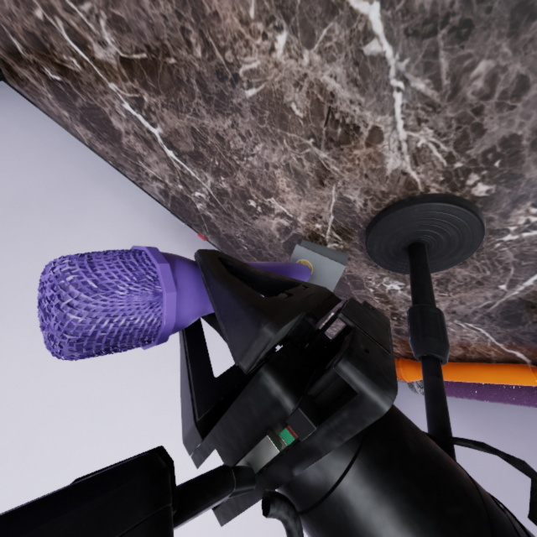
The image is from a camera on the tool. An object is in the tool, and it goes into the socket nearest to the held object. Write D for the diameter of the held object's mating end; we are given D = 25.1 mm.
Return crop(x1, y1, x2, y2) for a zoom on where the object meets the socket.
crop(250, 210, 350, 310)
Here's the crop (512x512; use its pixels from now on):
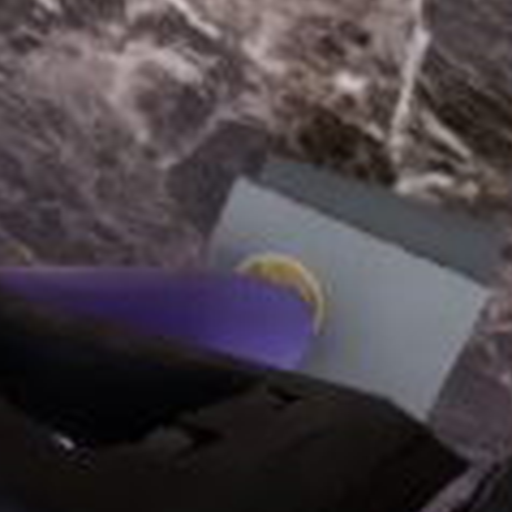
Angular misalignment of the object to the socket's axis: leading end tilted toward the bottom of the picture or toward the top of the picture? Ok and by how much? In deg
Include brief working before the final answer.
Leading end at (272, 323)
30 mm back along its center line: (226, 330)
If it were straight, that would be at (250, 336)
The difference has a component of 4.7 px toward the top of the picture
At about 3.95 px/mm, that's 4.7 / 3.95 = 1.2 mm
Its rear end leans asin(1.2 / 30) = 2° that way, so its leading end points toward the bottom of the picture
Answer: down, 2°
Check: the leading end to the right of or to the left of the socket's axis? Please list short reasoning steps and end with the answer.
Leading end at (272, 323), socket at (270, 305)
Gap along the axis ≈ 6.9 mm
Pushed straight in, it lands at (277, 321)
Its miss has a component of 7.0 px right
Scale that way ≈ 3.5 px/mm
Offset = 7.0 / 3.5 = 2.0 mm
Answer: right
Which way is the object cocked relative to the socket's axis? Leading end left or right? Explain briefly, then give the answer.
Leading end at (272, 323)
30 mm back along its center line: (226, 330)
If it were straight, that would be at (250, 336)
The difference has a component of 24.5 px left
At about 3.94 px/mm, that's 24.5 / 3.94 = 6.2 mm
Its rear end leans asin(6.2 / 30) = 12° that way, so its leading end points right
Answer: right
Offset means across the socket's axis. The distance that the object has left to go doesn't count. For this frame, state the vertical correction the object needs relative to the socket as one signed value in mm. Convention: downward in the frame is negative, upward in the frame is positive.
+4.4 mm
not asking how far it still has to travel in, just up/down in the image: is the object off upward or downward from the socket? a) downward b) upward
a
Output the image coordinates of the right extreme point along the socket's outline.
(317, 307)
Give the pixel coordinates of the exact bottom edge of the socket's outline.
(269, 351)
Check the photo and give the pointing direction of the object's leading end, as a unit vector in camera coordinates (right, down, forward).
[0.55, -0.04, 0.83]
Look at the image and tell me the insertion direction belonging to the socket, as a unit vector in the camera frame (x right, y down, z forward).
[0.36, -0.09, 0.93]
